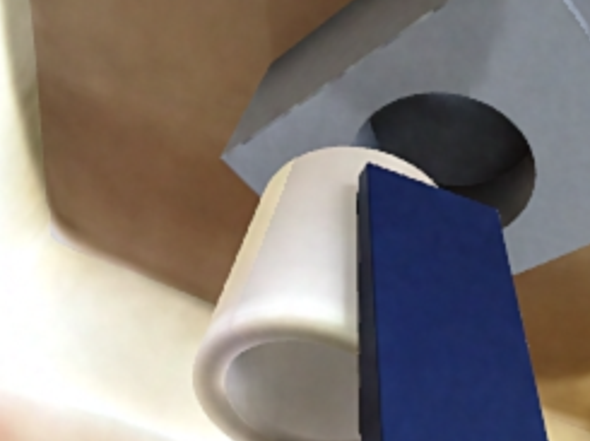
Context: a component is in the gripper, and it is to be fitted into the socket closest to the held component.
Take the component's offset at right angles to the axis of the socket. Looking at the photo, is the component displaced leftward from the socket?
Yes

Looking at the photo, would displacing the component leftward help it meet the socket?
No

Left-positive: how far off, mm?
14.5 mm

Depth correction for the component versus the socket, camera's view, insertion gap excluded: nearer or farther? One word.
farther

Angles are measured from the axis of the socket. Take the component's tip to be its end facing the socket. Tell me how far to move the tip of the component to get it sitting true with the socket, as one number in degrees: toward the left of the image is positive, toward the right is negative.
-1.8°

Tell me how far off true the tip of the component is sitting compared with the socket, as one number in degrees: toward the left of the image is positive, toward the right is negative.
1.8°

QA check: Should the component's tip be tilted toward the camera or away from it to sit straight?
The tip should be tilted 2.1° toward the camera.

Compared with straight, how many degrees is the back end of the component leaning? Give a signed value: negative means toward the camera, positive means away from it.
-2.1°

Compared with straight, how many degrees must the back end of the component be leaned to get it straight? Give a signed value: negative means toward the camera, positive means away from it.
+2.1°
